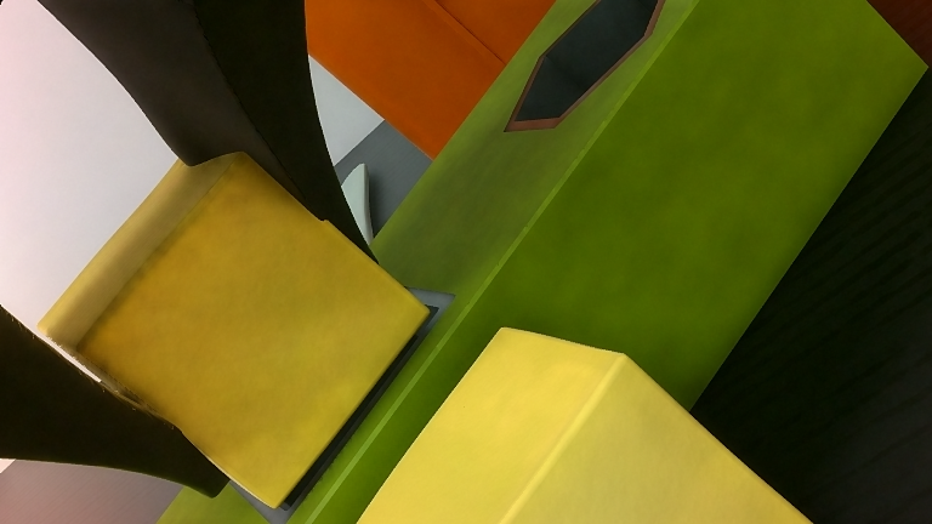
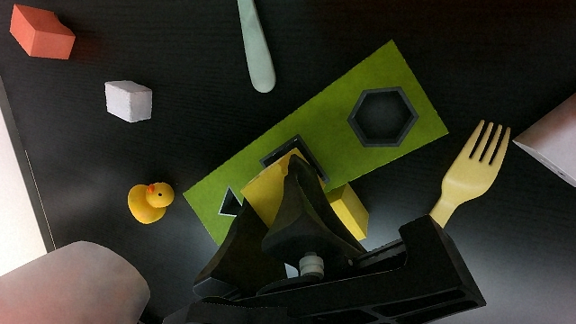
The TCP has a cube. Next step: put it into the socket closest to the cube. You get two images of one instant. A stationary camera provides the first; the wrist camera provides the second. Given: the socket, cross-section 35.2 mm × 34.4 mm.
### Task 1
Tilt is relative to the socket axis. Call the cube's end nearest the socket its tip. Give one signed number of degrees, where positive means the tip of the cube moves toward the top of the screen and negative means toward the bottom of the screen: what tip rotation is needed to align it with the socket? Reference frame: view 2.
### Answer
-2

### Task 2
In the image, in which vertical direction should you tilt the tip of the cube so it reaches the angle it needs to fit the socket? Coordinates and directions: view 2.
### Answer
Down

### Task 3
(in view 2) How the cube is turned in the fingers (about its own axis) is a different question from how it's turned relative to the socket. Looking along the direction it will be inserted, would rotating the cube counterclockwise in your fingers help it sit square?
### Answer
Yes

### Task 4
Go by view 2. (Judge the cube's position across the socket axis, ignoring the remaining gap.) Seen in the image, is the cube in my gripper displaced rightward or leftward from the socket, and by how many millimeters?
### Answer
Rightward, 1.1 mm

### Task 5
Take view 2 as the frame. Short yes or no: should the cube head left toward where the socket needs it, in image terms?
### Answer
Yes

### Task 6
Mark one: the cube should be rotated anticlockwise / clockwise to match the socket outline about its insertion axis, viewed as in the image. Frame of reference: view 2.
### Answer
clockwise

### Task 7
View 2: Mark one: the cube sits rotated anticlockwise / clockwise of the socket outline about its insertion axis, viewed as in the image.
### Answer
anticlockwise

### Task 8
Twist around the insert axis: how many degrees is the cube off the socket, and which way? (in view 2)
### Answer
2°, counterclockwise

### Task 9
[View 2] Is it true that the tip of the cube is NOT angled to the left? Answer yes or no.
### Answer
no

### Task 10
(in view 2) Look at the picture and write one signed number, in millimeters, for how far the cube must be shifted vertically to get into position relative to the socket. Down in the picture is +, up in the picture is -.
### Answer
-4.3 mm

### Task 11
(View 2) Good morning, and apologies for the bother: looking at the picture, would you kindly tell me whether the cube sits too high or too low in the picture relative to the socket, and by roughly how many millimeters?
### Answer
Too low, by 4.3 mm
